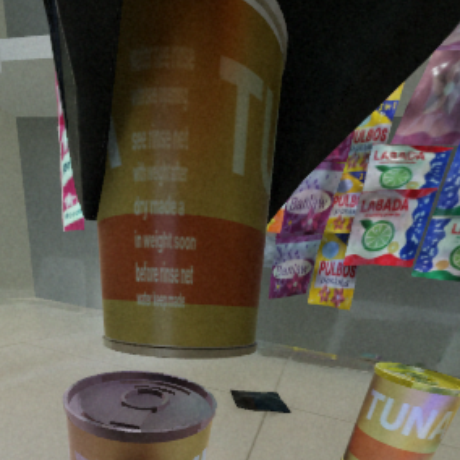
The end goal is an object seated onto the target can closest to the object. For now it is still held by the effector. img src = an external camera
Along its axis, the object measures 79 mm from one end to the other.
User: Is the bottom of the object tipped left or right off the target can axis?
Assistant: right
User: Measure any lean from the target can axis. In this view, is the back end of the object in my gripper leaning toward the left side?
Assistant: Yes
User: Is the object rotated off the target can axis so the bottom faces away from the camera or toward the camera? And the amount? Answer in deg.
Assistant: toward, 6°
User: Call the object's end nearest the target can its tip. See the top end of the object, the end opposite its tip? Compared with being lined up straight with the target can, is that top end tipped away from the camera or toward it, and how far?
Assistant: Away from the camera, 6 degrees.
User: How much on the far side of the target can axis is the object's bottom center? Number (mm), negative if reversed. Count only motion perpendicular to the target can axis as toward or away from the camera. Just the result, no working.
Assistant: 5
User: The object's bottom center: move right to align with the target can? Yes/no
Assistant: no
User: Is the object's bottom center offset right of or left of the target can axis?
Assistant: right
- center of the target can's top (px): [144, 394]
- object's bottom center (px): [181, 345]
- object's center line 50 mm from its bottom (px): [185, 178]
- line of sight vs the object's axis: 82°
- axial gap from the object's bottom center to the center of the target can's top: 18 mm
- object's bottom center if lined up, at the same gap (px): [146, 345]
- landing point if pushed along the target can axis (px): [177, 391]
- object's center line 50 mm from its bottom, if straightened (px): [197, 174]
